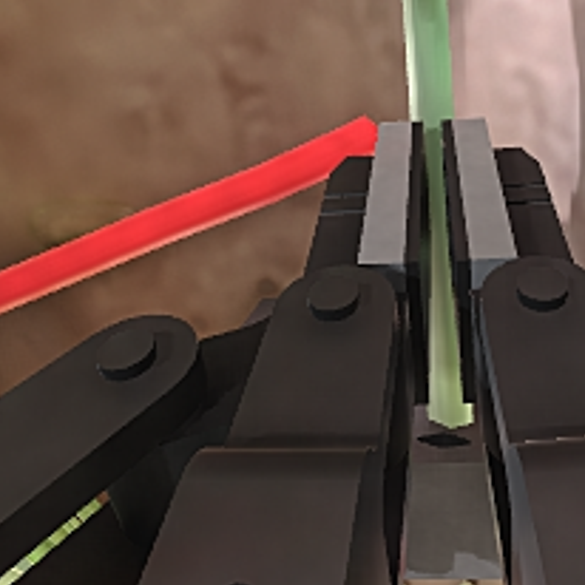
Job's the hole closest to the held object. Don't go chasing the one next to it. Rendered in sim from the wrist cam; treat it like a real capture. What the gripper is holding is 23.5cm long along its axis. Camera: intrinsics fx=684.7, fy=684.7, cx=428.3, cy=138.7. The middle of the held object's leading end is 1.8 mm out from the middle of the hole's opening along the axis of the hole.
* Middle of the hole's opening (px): (443, 439)
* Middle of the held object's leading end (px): (454, 428)
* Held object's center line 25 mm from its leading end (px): (432, 303)
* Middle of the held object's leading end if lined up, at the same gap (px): (442, 431)
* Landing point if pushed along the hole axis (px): (455, 437)
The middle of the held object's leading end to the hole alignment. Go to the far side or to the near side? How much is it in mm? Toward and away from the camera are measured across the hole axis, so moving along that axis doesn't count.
0 mm
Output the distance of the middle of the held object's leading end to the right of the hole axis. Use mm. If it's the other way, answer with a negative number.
+2
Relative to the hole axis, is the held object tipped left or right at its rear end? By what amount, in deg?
0.8° left
